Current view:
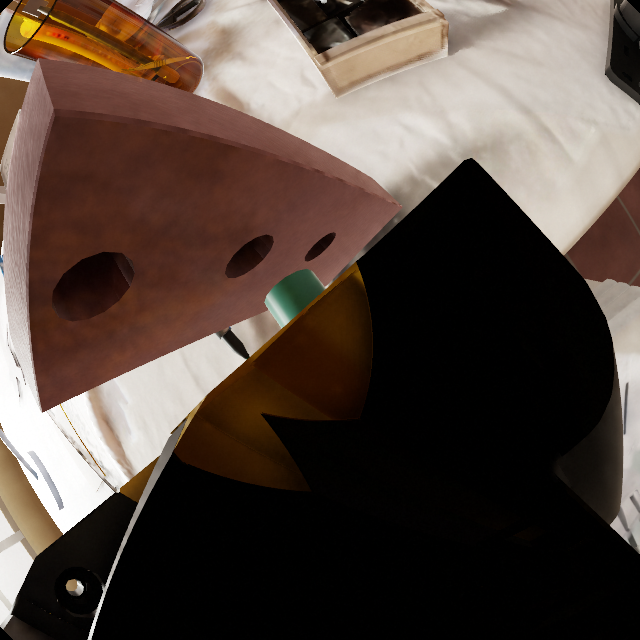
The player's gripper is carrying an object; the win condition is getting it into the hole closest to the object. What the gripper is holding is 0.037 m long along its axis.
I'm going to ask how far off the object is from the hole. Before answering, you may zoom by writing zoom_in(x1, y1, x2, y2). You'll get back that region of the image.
zoom_in(190, 180, 340, 330)
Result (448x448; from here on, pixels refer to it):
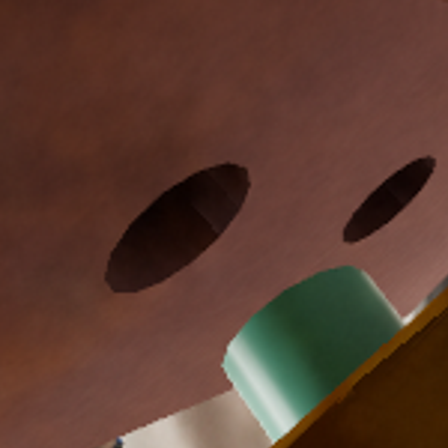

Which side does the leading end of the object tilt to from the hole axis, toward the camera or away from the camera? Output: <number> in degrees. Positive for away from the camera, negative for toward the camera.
9.6

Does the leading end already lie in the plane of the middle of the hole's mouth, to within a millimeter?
no
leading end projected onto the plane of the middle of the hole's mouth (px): (192, 205)

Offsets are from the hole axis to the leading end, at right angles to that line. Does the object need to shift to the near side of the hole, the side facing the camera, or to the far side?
far

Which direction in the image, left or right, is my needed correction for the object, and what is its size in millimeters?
Left, 2 mm

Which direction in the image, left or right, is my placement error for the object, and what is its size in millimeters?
Right, 2 mm

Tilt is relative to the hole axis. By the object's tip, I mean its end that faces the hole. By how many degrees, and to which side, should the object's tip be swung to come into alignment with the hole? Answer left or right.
4.9 degrees, left
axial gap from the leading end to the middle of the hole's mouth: 15 mm
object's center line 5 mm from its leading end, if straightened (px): (331, 364)
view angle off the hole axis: 66.9°
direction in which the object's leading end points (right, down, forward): [-0.57, -0.78, 0.26]
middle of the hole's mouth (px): (179, 230)
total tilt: 10.8°
